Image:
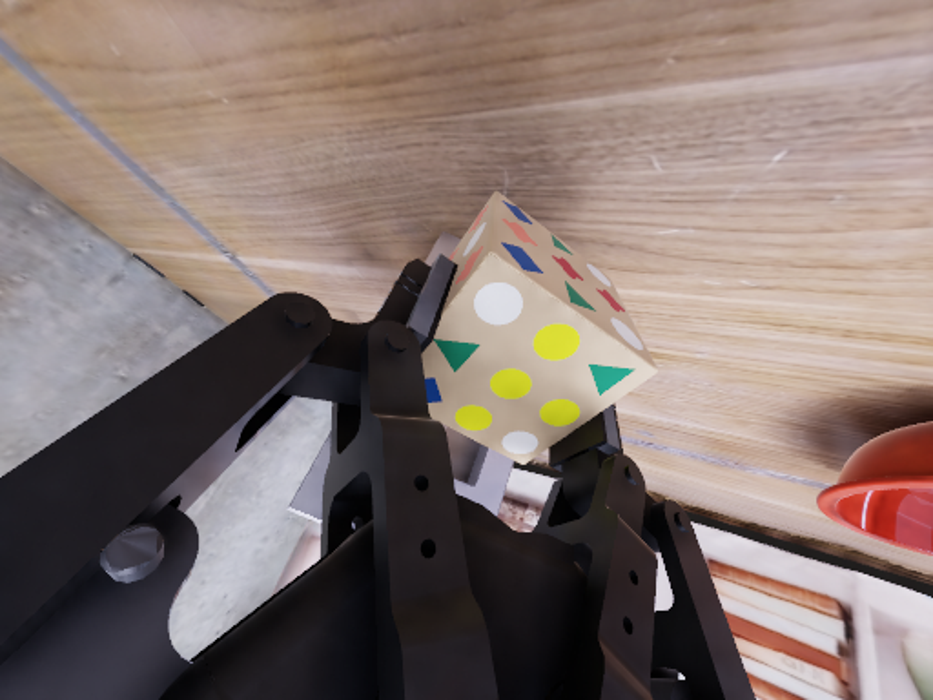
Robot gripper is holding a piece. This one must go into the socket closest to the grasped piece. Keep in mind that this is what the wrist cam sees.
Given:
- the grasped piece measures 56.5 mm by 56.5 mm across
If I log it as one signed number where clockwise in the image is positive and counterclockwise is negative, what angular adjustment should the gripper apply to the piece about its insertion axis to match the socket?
4°

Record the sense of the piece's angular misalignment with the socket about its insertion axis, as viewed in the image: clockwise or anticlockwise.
anticlockwise

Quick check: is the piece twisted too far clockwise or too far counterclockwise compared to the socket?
counterclockwise

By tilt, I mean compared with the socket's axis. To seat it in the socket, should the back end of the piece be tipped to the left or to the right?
left

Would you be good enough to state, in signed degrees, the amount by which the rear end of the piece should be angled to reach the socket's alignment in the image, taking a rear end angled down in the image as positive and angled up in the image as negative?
+22°

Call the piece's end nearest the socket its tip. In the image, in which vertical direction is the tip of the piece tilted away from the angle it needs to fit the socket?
Down

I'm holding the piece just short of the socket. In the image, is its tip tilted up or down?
Down
